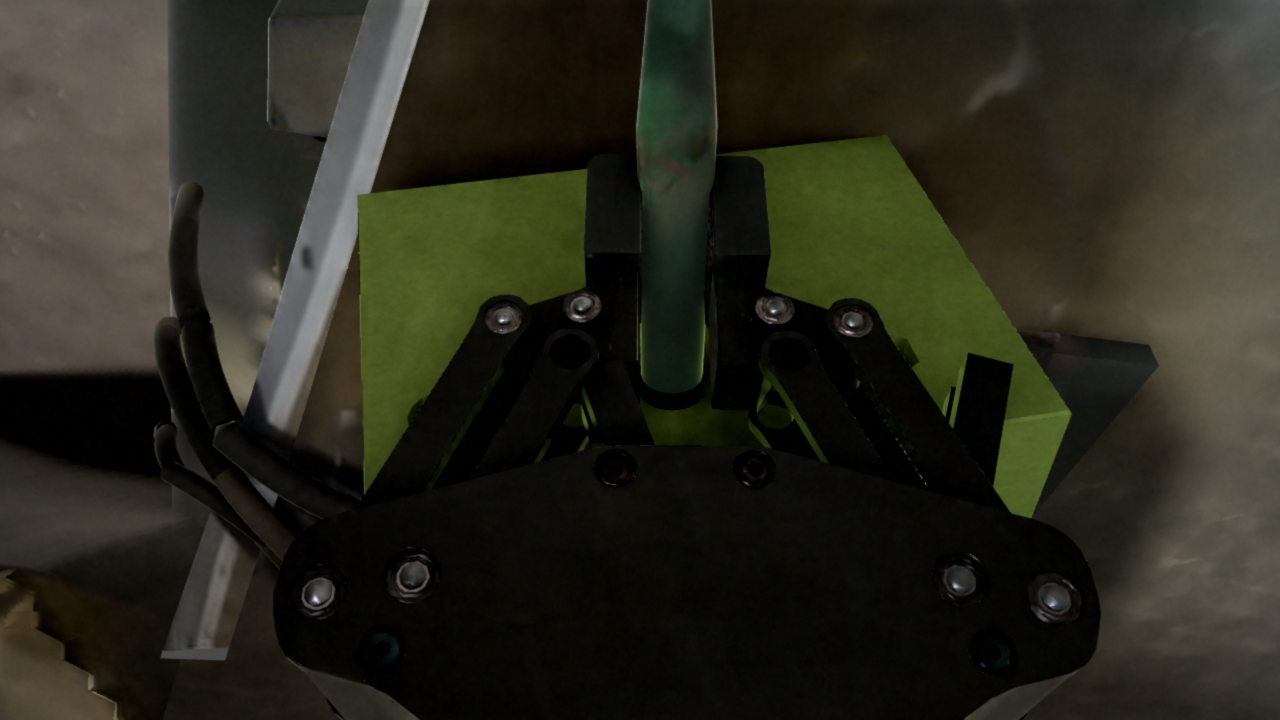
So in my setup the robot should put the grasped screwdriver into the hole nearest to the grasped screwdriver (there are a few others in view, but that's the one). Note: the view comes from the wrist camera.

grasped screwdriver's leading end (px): (671, 378)
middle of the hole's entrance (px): (671, 384)
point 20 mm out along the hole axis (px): (673, 290)
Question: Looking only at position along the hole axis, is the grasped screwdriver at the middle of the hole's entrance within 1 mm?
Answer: yes
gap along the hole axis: 0.7 mm
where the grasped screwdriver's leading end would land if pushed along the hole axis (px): (671, 381)
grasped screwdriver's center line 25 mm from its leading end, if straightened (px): (674, 257)
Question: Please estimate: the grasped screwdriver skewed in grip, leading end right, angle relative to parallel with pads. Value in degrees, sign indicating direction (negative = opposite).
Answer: 1
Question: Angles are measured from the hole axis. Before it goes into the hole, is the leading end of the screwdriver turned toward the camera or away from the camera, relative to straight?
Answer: toward
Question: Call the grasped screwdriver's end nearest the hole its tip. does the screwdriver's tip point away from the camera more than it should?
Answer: no
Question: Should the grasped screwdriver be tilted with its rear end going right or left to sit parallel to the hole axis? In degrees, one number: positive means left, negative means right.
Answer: 0
